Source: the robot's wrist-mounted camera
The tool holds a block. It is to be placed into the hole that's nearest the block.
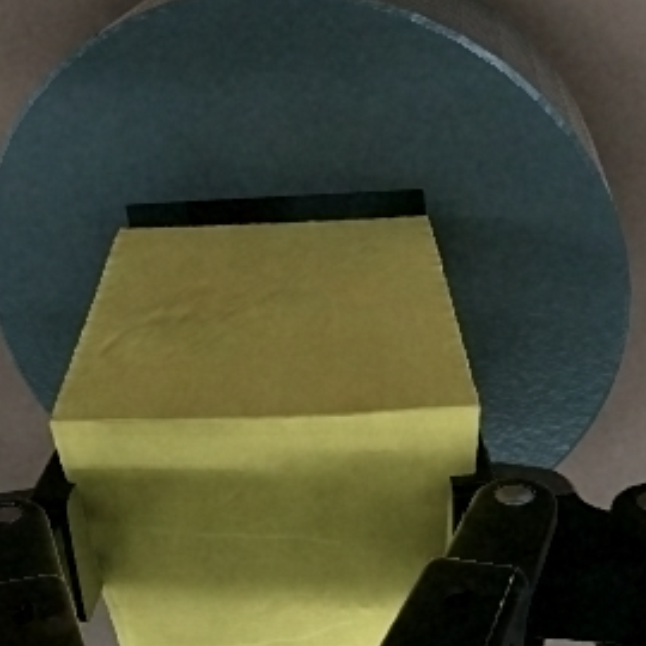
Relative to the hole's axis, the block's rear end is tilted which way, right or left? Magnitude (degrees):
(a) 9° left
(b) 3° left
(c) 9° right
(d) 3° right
c
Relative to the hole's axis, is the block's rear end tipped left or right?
Right
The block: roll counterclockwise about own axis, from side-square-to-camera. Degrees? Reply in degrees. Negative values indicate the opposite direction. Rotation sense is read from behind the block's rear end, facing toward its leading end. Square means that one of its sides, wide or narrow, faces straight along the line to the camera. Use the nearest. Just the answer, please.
6
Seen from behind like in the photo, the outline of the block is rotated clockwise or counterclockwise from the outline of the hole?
clockwise
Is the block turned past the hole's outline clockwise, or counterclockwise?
clockwise
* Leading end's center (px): [281, 345]
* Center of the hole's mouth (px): [288, 324]
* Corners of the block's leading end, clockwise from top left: [117, 227], [429, 214], [424, 441], [158, 450]
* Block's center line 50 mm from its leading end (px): [275, 516]
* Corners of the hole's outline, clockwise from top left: [123, 203], [424, 188], [442, 429], [180, 429]
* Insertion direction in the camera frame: [0.13, -0.40, 0.91]
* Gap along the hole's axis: 8 mm
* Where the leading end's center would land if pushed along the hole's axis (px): [288, 323]
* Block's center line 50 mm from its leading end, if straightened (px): [228, 511]
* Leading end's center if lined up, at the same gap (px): [281, 345]
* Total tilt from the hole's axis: 9°
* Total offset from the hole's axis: 0 mm
